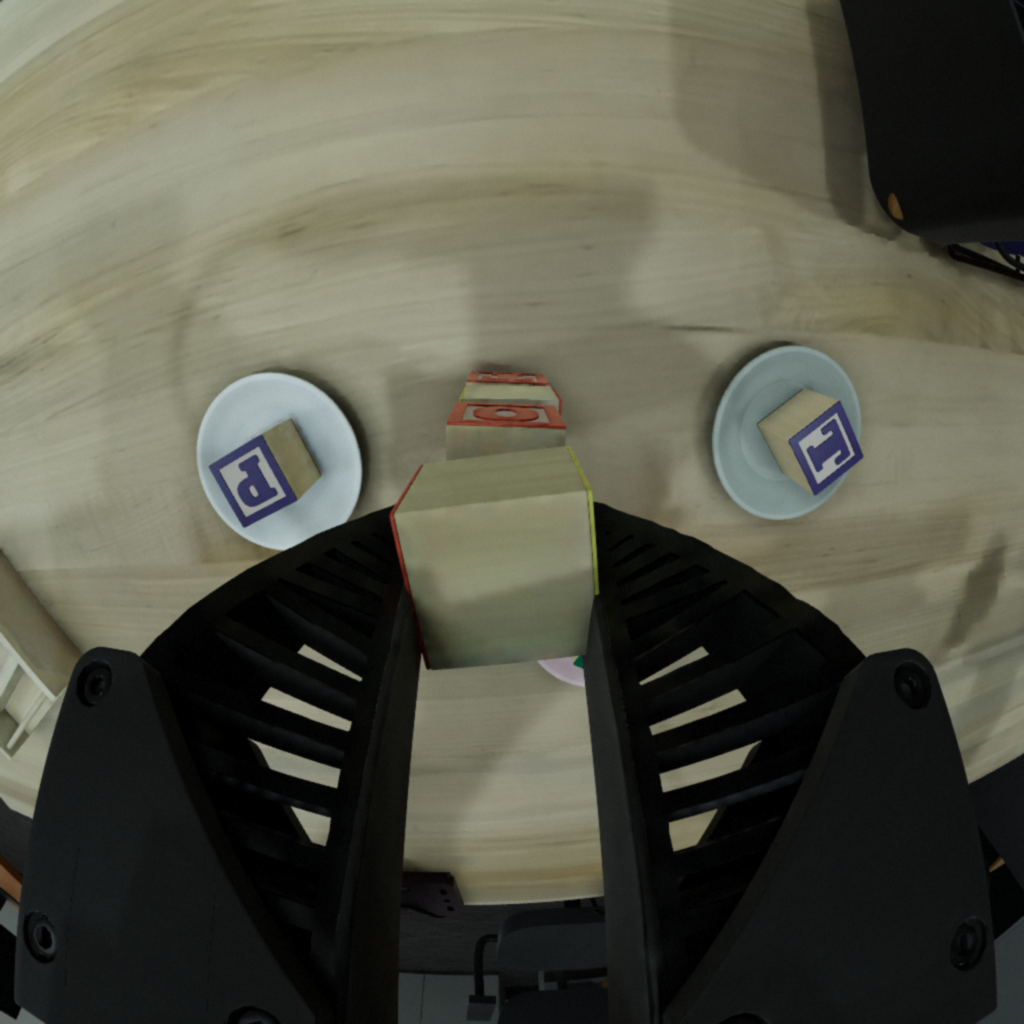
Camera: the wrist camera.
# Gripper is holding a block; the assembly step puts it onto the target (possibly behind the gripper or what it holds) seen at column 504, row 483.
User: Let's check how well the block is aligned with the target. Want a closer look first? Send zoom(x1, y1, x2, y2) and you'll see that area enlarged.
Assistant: zoom(360, 350, 630, 620)
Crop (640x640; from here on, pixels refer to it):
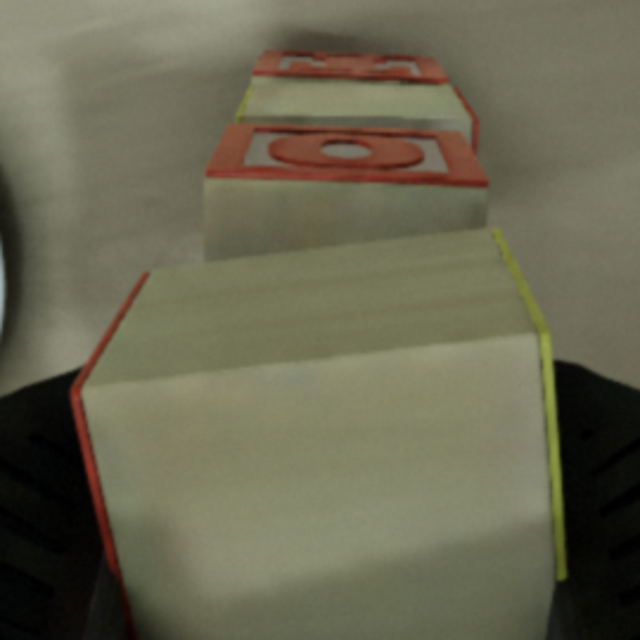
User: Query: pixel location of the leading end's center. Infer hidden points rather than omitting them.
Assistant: (341, 407)
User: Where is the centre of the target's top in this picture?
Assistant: (341, 316)
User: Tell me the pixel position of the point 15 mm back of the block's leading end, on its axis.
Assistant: (339, 480)
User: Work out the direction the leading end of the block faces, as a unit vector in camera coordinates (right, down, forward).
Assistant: [0.00, -0.35, 0.94]
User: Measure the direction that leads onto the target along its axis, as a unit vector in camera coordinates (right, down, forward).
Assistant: [-0.02, -0.37, 0.93]
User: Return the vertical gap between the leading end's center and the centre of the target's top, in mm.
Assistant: 22.9 mm
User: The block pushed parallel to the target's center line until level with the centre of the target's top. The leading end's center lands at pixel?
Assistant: (340, 322)
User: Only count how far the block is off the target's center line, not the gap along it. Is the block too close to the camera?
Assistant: No.
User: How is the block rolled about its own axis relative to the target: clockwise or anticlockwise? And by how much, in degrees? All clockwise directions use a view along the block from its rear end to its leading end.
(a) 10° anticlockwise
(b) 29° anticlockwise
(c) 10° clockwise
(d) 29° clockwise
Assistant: a
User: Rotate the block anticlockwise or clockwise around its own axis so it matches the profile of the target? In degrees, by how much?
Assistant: clockwise, 10°
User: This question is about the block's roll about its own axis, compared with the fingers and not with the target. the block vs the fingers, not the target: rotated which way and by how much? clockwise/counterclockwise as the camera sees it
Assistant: counterclockwise, 7°
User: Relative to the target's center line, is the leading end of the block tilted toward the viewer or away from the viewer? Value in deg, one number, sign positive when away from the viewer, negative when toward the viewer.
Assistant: 2
